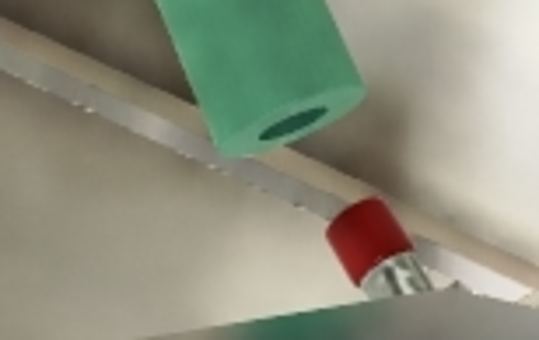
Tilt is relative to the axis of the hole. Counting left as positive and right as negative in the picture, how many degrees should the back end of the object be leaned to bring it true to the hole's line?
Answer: 8.1°
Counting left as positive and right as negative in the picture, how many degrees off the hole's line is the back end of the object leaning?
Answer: -8.1°
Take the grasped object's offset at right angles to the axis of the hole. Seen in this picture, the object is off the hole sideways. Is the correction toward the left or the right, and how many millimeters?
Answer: Toward the left, 2.8 mm
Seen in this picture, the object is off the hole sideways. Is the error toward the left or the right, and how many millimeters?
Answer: Toward the right, 2.8 mm
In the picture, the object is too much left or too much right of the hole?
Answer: Too much right
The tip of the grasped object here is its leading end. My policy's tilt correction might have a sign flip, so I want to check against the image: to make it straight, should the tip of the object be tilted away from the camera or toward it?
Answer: The tip should be tilted toward the camera.
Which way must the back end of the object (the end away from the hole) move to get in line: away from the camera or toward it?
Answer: Away from the camera
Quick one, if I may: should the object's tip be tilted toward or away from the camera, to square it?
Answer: Toward
